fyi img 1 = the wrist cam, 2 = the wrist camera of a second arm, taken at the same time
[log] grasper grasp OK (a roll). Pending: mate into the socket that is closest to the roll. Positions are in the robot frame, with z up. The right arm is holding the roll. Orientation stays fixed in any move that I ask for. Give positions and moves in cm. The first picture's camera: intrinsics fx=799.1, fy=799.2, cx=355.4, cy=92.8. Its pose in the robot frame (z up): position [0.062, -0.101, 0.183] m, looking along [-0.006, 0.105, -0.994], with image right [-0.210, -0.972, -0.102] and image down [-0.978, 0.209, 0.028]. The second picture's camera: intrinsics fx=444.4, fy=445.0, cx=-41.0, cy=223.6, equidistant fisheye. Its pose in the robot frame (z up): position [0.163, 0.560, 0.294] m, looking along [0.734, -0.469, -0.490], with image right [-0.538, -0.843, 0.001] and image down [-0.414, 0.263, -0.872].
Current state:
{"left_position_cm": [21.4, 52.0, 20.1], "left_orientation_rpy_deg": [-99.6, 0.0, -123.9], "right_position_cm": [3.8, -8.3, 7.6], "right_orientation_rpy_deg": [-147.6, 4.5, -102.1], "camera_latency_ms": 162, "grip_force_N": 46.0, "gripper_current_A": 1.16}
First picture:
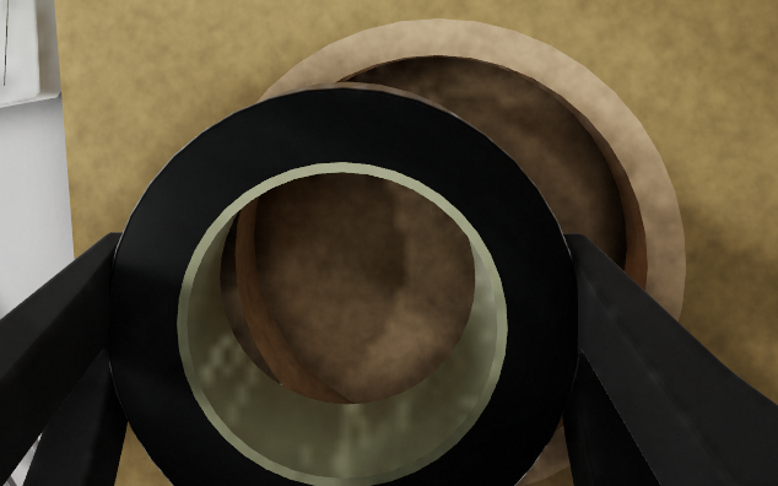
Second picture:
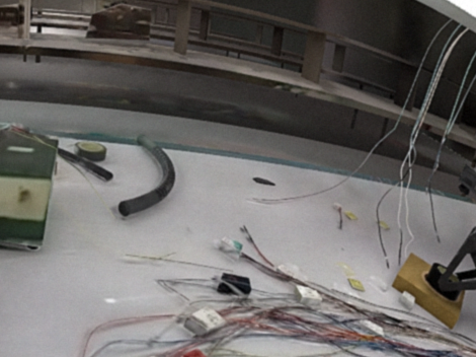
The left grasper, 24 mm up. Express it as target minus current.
[0.0, 0.0, 2.4]

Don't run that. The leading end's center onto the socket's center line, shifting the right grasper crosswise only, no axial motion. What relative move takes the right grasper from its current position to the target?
[0.0, -1.3, 0.0]

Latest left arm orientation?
[-99.6, 0.0, -123.9]
